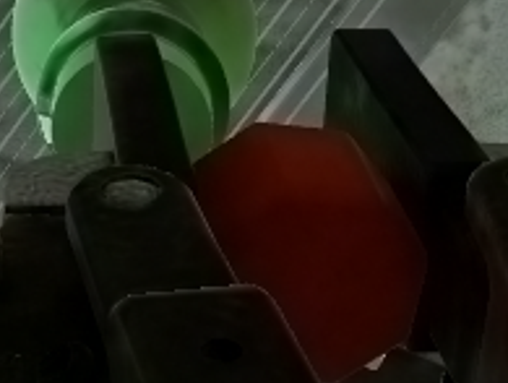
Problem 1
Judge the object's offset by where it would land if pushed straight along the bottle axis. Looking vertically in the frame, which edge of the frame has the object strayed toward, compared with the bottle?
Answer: The bottom edge
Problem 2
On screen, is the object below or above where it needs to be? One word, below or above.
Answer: below
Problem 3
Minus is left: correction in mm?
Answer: -16.0 mm
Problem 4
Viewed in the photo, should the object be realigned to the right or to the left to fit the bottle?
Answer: Left
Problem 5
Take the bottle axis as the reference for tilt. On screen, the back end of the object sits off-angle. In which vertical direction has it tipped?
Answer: Down
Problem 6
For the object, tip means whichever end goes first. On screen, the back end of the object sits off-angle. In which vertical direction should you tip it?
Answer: Up
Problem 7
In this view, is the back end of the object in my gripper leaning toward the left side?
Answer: No
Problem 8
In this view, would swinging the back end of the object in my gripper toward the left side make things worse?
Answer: No
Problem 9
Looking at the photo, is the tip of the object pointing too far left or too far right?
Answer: It's pointing too far left.
